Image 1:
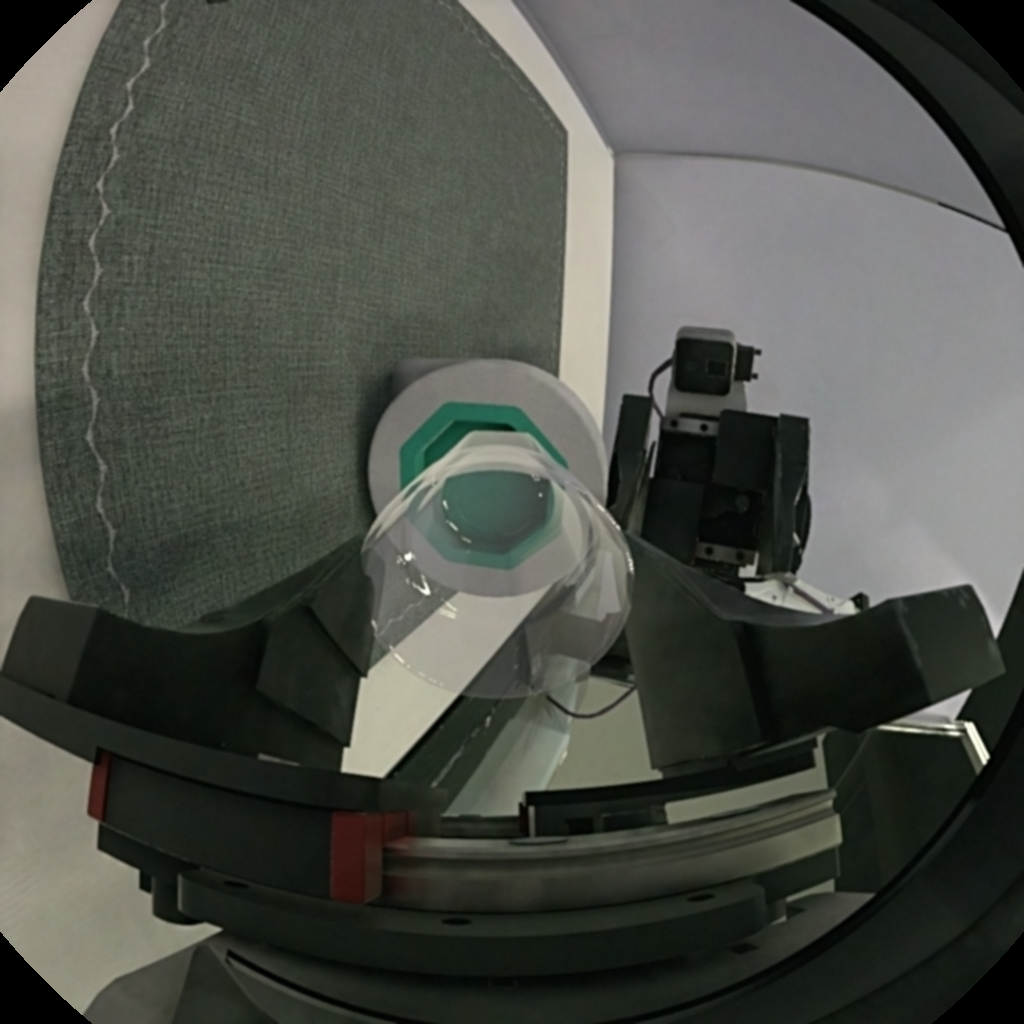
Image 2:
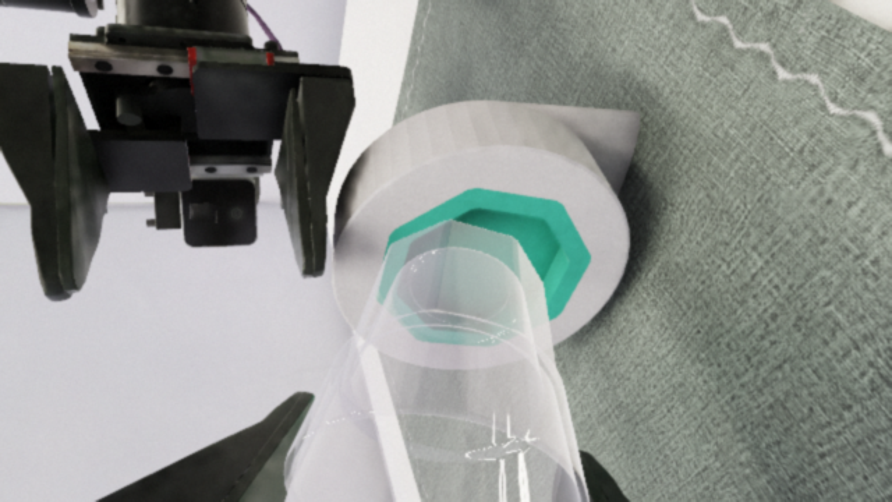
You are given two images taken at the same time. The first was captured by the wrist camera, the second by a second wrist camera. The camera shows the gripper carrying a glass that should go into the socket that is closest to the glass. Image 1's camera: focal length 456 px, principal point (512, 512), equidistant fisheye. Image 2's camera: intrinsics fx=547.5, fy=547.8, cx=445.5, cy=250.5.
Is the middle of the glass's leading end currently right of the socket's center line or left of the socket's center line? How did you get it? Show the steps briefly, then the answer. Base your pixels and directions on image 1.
Leading end at (498, 496), socket at (479, 489)
Gap along the axis ≈ 6.8 mm
Pushed straight in, it lands at (501, 491)
Its miss has a component of 22.3 px right
Scale that way ≈ 1.99 px/mm
Offset = 22.3 / 1.99 = 11.2 mm
=> right

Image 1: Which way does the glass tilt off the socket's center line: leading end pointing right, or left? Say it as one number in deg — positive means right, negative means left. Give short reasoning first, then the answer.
Leading end at (498, 496)
50 mm back along its center line: (496, 541)
If it were straight, that would be at (467, 539)
The difference has a component of 29.1 px right
At about 2.61 px/mm, that's 29.1 / 2.61 = 11.1 mm
Its back end leans asin(11.1 / 50) = 13° that way, so its leading end points left
=> -13

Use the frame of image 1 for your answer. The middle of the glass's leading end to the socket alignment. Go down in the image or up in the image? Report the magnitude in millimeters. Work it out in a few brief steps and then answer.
Leading end at (498, 496), socket at (479, 489)
Gap along the axis ≈ 6.8 mm
Pushed straight in, it lands at (501, 491)
Its miss has a component of 0.1 px down in the image
Scale that way ≈ 1.94 px/mm
Offset = 0.1 / 1.94 = 0.1 mm
=> up, 0.1 mm

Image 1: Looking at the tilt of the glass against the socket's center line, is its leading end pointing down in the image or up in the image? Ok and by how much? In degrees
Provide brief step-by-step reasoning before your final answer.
Leading end at (498, 496)
50 mm back along its center line: (496, 541)
If it were straight, that would be at (467, 539)
The difference has a component of 0.8 px down in the image
At about 2.44 px/mm, that's 0.8 / 2.44 = 0.3 mm
Its back end leans asin(0.3 / 50) = 0° that way
=> 0°
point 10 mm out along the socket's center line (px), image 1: (473, 496)
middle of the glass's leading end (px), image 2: (459, 287)
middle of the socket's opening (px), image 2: (483, 277)
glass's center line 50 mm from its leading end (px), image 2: (447, 387)
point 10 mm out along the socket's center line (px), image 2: (487, 295)
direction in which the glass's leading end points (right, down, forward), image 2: [0.10, -0.61, 0.79]
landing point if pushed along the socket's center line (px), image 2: (457, 275)
